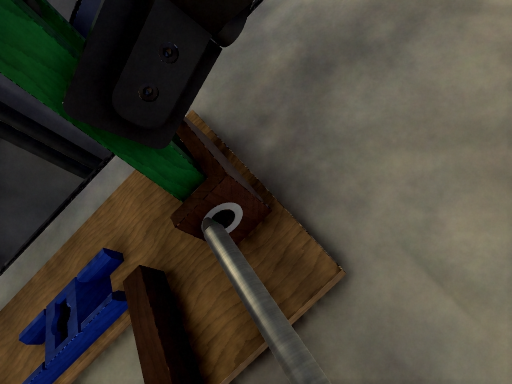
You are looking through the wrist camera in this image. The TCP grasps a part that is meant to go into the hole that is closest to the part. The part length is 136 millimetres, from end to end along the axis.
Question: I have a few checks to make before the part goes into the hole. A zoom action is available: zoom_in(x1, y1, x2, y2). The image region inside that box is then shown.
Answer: zoom_in(150, 190, 250, 290)
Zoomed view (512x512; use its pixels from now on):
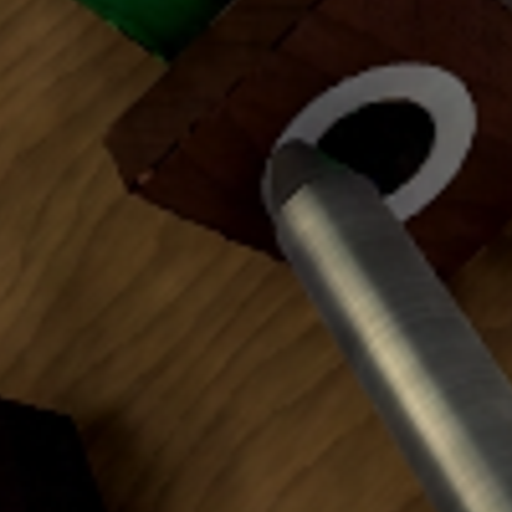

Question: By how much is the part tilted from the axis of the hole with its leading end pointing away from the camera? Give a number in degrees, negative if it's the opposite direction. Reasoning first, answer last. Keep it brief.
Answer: Leading end at (288, 154)
30 mm back along its center line: (458, 420)
If it were straight, that would be at (451, 423)
The difference has a component of 1.0 px away from the camera
At about 7.02 px/mm, that's 1.0 / 7.02 = 0.1 mm
Its back end leans asin(0.1 / 30) = 0° that way
So: 0

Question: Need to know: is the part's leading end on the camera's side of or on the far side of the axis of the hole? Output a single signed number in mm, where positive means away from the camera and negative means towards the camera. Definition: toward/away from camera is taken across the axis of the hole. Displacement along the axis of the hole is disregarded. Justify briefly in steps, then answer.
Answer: Leading end at (288, 154), hole at (371, 155)
Gap along the axis ≈ 1.6 mm
Pushed straight in, it lands at (281, 142)
Its miss has a component of 59.7 px towards the camera
Scale that way ≈ 7.45 px/mm
Offset = 59.7 / 7.45 = 8.0 mm
So: -8.0

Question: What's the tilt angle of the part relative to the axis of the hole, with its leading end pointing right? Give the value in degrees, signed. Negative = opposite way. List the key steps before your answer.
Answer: Leading end at (288, 154)
30 mm back along its center line: (458, 420)
If it were straight, that would be at (451, 423)
The difference has a component of 7.1 px right
At about 14.43 px/mm, that's 7.1 / 14.43 = 0.5 mm
Its back end leans asin(0.5 / 30) = 1° that way, so its leading end points left
So: -1
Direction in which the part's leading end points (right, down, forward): [-0.52, -0.56, 0.64]
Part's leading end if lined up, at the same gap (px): (378, 166)
